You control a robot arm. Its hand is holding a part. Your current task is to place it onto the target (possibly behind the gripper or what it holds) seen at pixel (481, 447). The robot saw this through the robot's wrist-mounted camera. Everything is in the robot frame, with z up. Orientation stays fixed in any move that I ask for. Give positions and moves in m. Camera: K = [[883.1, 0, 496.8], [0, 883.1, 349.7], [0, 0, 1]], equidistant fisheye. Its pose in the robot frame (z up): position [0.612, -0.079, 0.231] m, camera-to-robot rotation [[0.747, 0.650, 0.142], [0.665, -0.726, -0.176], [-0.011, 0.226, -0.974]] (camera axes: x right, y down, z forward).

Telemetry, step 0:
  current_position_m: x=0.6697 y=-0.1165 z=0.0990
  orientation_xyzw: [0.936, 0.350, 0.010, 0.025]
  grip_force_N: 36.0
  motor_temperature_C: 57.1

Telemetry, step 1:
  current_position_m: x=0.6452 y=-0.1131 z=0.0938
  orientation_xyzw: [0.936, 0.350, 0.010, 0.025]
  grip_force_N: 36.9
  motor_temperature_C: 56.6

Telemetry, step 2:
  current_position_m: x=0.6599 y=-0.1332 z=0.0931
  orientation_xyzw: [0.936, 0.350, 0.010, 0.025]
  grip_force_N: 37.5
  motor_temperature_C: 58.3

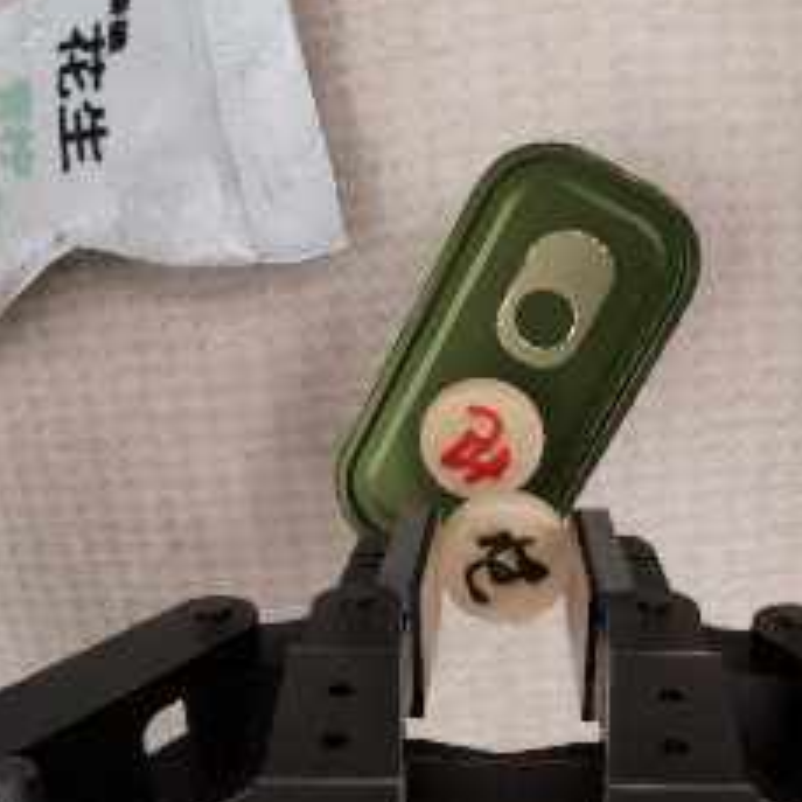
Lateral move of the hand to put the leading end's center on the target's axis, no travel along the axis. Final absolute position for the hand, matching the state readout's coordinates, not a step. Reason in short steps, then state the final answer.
Now at x=0.6599 y=-0.1332 z=0.0931
Move by x=-0.0132 y=0.0077 z=0.0000
x: 0.6599 - 0.0132 = 0.6467
y: -0.1332 + 0.0077 = -0.1255
z: 0.0931 + 0.0000 = 0.0931
So: x=0.6467 y=-0.1255 z=0.0931
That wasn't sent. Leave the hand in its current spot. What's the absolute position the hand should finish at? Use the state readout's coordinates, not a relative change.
x=0.6599 y=-0.1332 z=0.0931
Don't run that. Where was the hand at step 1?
x=0.6452 y=-0.1131 z=0.0938
